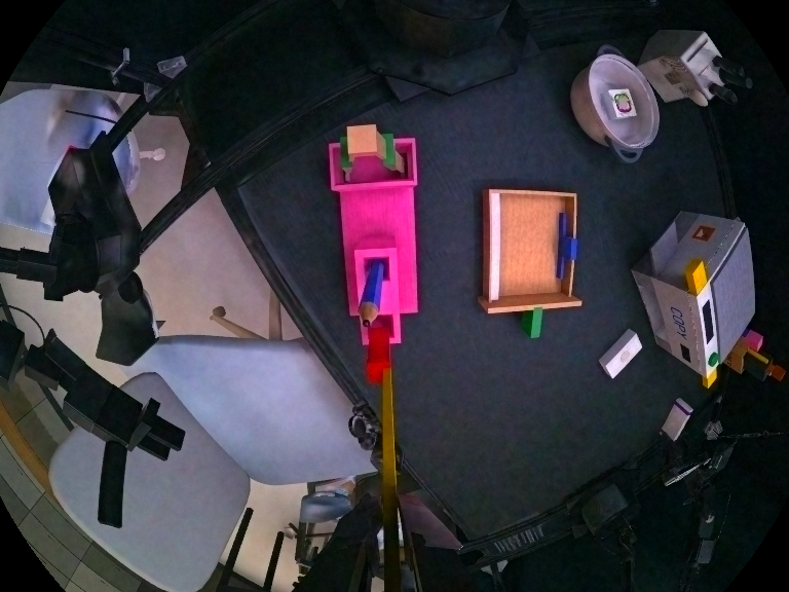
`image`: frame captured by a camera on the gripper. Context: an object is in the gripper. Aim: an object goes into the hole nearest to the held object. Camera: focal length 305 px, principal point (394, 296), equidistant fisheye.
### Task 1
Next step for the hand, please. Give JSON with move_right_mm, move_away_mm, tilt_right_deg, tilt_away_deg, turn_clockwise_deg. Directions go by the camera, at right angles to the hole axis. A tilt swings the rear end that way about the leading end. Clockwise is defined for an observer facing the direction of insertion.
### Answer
{"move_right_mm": -0.3, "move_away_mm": -3.3, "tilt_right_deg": -1, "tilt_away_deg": 1, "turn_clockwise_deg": 1}

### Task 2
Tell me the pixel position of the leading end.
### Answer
(380, 335)

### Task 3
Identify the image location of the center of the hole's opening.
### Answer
(380, 326)

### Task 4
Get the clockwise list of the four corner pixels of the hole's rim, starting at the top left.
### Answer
(366, 315), (392, 314), (393, 337), (368, 338)

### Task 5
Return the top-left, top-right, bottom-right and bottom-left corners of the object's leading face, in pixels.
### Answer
(370, 327), (388, 326), (389, 343), (372, 344)

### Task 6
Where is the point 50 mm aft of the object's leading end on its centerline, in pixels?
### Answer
(379, 365)

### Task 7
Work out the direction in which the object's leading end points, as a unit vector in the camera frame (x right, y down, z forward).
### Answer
[-0.03, -0.28, 0.96]

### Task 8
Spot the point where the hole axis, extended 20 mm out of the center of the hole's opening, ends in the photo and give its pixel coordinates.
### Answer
(379, 336)

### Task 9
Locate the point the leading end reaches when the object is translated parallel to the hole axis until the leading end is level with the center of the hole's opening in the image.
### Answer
(380, 330)
